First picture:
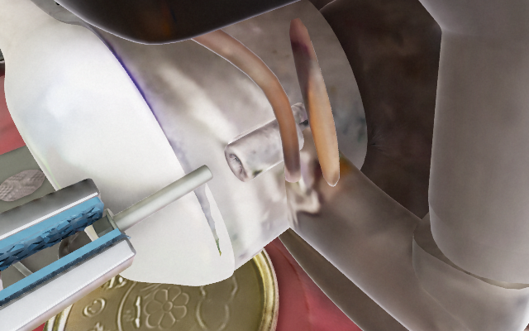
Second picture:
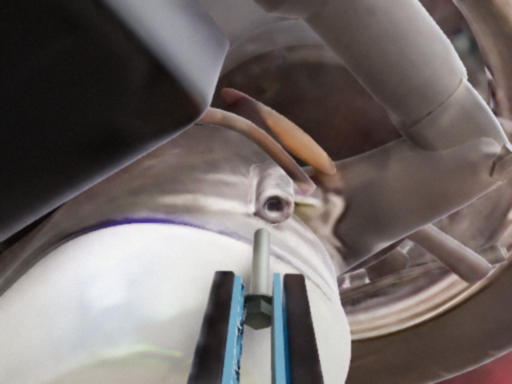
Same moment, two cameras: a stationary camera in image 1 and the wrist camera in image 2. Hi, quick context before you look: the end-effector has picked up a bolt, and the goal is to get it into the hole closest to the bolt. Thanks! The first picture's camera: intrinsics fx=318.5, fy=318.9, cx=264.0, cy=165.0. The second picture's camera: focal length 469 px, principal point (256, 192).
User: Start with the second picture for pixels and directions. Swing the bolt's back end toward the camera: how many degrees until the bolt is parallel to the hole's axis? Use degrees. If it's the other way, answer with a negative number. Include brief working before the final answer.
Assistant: Leading end at (262, 233)
30 mm back along its center line: (259, 295)
If it were straight, that would be at (258, 288)
The difference has a component of 7.5 px away from the camera
At about 2.45 px/mm, that's 7.5 / 2.45 = 3.1 mm
Its back end leans asin(3.1 / 30) = 6° that way, so its leading end points toward the camera
=> 6
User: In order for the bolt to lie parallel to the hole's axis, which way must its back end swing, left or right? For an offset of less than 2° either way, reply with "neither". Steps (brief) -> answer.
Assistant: Leading end at (262, 233)
30 mm back along its center line: (259, 295)
If it were straight, that would be at (258, 288)
The difference has a component of 0.9 px right
At about 3.21 px/mm, that's 0.9 / 3.21 = 0.3 mm
Its back end leans asin(0.3 / 30) = 1° that way, so its leading end points left
=> neither
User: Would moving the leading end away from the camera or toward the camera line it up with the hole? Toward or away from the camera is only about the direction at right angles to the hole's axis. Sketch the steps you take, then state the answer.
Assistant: The second picture: leading end at (262, 233), hole at (274, 207)
The first picture: leading end at (209, 171), hole at (235, 164)
Let g be the gap along the axis, d the offset away from the second picture's camera, and s the offset to the right in the second picture
s ≈ -3.9 mm
In the second picture it looks 9.5 mm out along the axis: 0.52 g + 0.85 d + 0.02 s = 9.5
In the first picture it looks 9.3 mm out along the axis: 0.93 g + 0.36 d - 0.07 s = 9.3
Solving: g = 7.0 mm, d = 7.0 mm
=> toward
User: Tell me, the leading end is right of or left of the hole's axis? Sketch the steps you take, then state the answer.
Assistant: Leading end at (262, 233), hole at (274, 207)
Gap along the axis ≈ 7.1 mm
Pushed straight in, it lands at (263, 222)
Its miss has a component of 10.4 px left
Scale that way ≈ 2.67 px/mm
Offset = 10.4 / 2.67 = 3.9 mm
=> left
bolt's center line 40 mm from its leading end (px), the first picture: (99, 234)
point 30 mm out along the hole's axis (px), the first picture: (155, 208)
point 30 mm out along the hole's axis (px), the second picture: (272, 257)
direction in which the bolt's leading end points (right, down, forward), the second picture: [0.04, -0.58, 0.81]
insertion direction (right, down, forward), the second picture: [0.05, -0.49, 0.87]
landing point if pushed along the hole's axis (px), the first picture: (226, 162)
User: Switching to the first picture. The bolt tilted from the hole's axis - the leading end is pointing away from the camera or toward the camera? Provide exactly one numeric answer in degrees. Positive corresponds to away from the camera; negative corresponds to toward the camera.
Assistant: -6
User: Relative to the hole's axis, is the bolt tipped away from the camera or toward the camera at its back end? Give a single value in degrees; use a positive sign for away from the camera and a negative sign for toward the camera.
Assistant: 6
